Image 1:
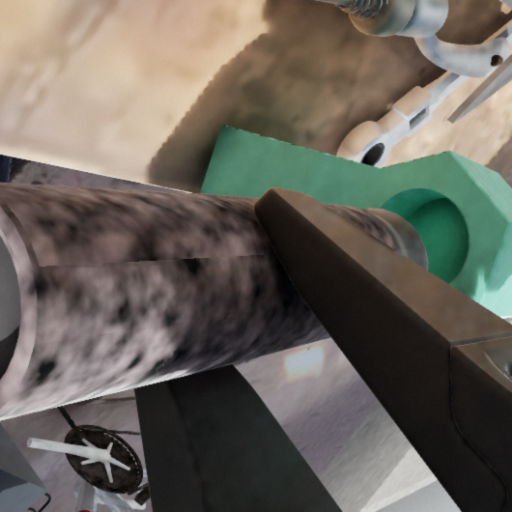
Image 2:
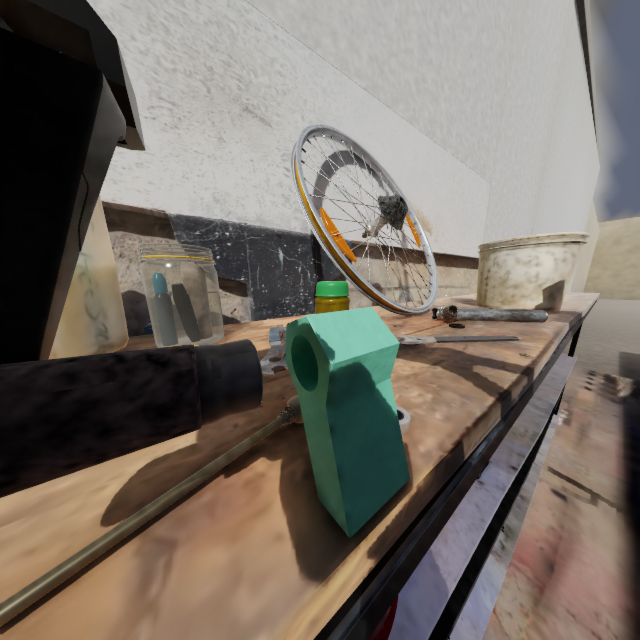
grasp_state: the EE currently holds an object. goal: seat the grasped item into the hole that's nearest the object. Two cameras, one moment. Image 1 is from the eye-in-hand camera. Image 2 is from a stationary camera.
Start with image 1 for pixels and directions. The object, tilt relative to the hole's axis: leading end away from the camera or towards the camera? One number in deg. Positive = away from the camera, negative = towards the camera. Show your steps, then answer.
If it were straight, the object would be seen about 25° from end-on
It's seen about 24° from end-on
Its tail end leans 25 - 24 = 1° towards the camera, so its leading end points away from the camera
Answer: 1
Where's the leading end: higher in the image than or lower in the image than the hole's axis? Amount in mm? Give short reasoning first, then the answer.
Leading end at [376, 265], hole at [417, 241]
Gap along the axis ≈ 21.1 mm
Pushed straight in, it lands at [416, 269]
Its miss has a component of 27.6 px down in the image
Scale that way ≈ 4.55 px/mm
Offset = 27.6 / 4.55 = 6.1 mm
Answer: lower, 6.1 mm
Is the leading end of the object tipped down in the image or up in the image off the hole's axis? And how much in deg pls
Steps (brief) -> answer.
Leading end at [376, 265]
50 mm back along its center line: [237, 275]
If it were straight, that would be at [231, 250]
The difference has a component of 24.5 px down in the image
At about 6.89 px/mm, that's 24.5 / 6.89 = 3.6 mm
Its tail end leans asin(3.6 / 50) = 4° that way, so its leading end points up in the image
Answer: up, 4 degrees
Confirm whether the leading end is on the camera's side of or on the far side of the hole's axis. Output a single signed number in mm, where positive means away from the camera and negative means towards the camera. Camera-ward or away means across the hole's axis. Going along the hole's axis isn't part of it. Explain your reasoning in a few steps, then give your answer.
Image 1: leading end at [376, 265], hole at [417, 241]
Image 2: leading end at [253, 372], hole at [303, 362]
Let g be the gap along the axis, d the offset away from image 1's camera, and s the offset downward in image 1
s ≈ 6.1 mm
In image 1 it looks 7.0 mm out along the axis: 0.38 g + 0.92 d - 0.04 s = 7.0
In image 2 it looks 16.6 mm out along the axis: 0.91 g - 0.03 d - 0.42 s = 16.6
Solving: g = 21.0 mm, d = -0.8 mm
Answer: -0.8
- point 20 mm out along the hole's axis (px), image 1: [379, 234]
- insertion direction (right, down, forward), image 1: [0.48, 0.08, 0.87]
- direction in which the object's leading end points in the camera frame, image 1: [0.46, 0.00, 0.89]
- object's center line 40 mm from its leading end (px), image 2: [59, 416]
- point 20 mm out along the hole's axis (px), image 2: [254, 376]
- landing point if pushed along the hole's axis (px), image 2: [308, 357]
